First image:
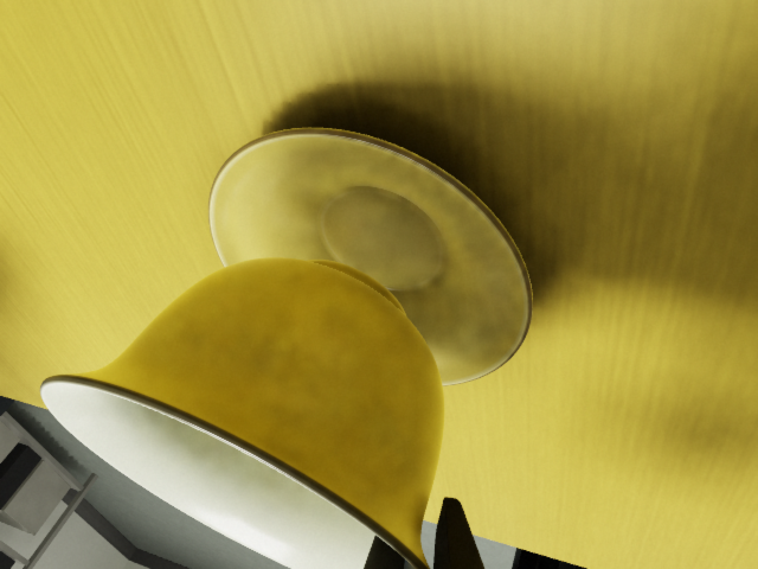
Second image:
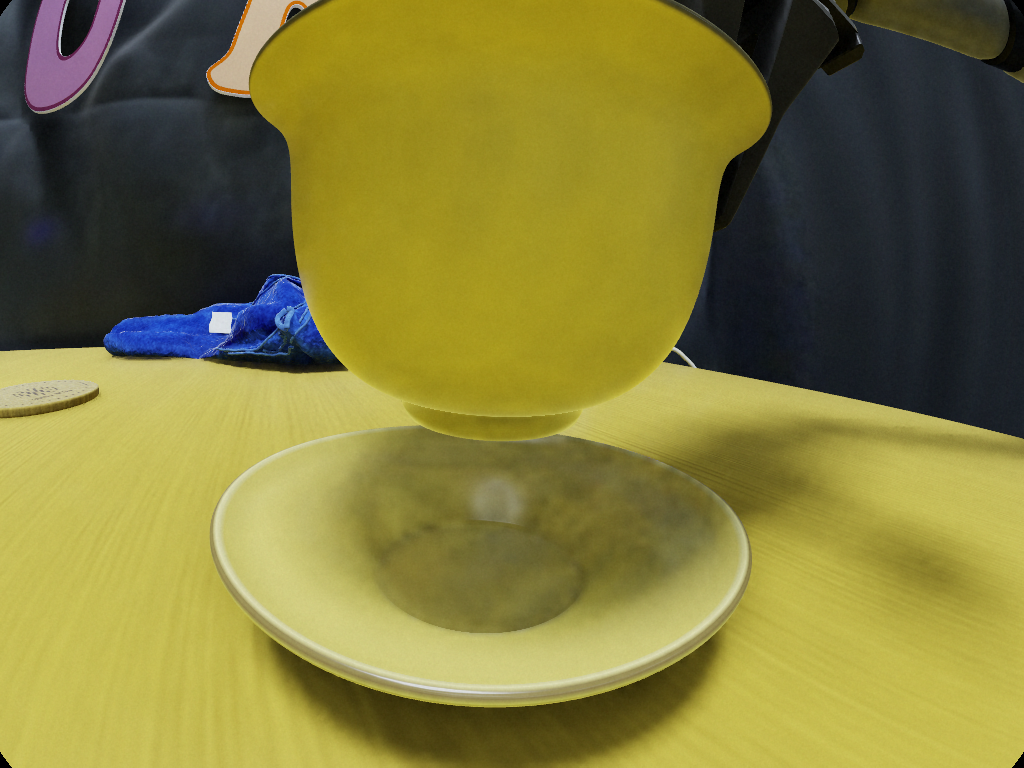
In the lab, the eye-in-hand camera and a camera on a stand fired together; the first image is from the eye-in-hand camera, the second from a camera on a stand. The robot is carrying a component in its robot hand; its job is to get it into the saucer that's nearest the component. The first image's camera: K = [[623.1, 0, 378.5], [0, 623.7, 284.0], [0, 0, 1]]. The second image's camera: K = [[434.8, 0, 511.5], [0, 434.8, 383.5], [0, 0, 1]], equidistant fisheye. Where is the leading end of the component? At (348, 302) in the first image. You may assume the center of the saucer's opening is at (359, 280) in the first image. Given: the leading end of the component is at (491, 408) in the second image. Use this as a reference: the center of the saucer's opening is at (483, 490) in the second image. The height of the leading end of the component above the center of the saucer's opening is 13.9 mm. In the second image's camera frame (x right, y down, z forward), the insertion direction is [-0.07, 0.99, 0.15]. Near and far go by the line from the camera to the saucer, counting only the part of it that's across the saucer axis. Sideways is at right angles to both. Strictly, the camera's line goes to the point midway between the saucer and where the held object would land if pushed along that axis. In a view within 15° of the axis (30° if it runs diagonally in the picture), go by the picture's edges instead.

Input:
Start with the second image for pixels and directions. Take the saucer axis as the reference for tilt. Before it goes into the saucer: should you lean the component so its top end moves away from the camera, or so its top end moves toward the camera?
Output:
away
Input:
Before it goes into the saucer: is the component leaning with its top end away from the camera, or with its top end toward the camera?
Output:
toward
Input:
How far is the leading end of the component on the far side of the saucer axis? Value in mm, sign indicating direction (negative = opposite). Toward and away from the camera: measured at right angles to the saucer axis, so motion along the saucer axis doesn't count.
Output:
+7.5
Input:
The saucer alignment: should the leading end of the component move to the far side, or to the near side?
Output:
Near side
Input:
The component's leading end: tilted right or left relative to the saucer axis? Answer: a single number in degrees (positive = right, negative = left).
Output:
0
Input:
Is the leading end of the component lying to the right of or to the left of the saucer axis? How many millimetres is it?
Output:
0.5 mm right
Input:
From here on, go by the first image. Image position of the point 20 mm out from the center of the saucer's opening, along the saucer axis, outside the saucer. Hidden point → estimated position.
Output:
(330, 333)
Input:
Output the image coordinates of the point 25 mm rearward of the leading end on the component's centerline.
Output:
(304, 384)
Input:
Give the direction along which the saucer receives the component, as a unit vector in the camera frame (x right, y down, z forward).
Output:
[0.36, -0.69, 0.62]
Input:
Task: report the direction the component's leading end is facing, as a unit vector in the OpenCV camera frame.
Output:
[0.39, -0.75, 0.53]
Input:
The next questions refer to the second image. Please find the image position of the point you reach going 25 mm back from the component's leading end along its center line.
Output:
(500, 276)
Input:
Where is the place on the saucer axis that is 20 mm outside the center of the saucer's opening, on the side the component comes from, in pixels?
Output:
(490, 383)
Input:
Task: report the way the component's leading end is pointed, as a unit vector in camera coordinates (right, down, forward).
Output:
[-0.07, 0.96, 0.26]
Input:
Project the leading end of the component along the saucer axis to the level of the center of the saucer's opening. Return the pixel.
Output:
(487, 476)
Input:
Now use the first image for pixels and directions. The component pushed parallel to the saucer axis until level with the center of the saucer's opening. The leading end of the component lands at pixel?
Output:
(368, 266)
